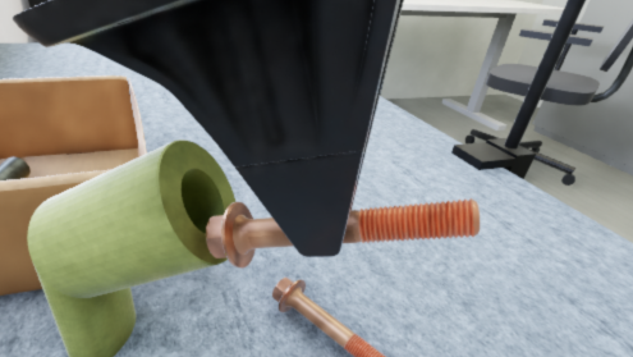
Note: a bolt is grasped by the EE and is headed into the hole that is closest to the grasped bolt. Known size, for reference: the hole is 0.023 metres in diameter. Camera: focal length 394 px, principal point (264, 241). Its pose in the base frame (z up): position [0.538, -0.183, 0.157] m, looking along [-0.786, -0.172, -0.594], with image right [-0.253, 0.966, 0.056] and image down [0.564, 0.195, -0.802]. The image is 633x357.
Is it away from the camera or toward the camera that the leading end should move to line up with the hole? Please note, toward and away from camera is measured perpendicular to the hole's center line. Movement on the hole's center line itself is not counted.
away
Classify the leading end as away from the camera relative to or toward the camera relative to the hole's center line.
toward
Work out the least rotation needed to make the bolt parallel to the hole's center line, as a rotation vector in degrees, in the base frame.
[10, -2, 3]
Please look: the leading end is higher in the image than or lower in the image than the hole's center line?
lower
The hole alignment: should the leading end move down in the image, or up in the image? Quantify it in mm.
up, 12 mm
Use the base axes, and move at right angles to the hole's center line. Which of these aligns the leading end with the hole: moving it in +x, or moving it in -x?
-x
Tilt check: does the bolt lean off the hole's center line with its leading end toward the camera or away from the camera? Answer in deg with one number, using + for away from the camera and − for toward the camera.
0
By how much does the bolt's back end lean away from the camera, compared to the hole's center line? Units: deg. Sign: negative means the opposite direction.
0
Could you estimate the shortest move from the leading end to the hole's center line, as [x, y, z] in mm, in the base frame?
[-10.1, -4.5, 7.7]
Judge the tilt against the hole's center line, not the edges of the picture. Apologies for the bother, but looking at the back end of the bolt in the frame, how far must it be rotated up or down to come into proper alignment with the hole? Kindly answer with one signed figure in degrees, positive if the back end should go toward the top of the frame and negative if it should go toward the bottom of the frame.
+11°
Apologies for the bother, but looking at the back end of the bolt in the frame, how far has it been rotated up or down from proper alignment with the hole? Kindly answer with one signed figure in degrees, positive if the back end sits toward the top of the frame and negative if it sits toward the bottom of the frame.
-11°
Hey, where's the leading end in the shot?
(216, 236)
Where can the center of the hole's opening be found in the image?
(204, 201)
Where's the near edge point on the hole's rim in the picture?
(184, 206)
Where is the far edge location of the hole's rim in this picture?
(221, 197)
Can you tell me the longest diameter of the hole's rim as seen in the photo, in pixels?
70 px
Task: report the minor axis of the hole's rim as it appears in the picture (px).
38 px
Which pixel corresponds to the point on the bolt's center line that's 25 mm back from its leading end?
(289, 231)
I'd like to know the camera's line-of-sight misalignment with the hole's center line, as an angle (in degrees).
57°
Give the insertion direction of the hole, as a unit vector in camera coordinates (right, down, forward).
[-0.86, 0.24, 0.45]
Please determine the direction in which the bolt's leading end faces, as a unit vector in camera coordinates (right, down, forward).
[-0.91, 0.06, 0.42]
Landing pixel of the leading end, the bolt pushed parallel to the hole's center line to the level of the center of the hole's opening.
(206, 239)
